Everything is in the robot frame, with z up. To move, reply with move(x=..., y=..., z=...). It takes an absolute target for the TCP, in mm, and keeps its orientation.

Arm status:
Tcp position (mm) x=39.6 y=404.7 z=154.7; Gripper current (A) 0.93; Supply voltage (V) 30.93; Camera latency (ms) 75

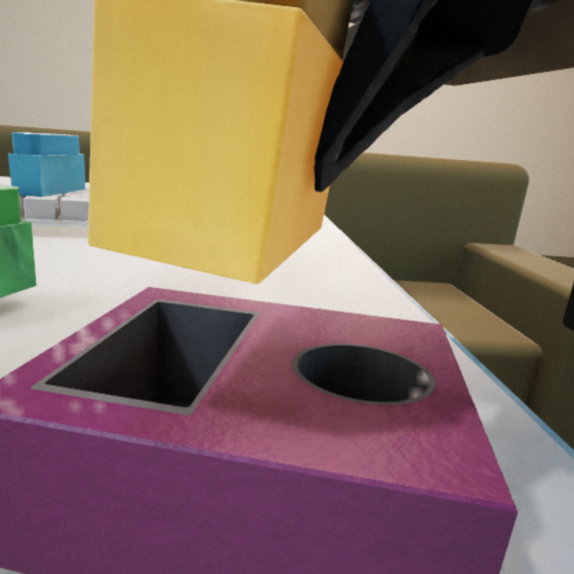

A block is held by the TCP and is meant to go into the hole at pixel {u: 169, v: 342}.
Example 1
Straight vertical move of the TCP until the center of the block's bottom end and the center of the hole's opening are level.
move(x=39.6, y=404.7, z=122.0)
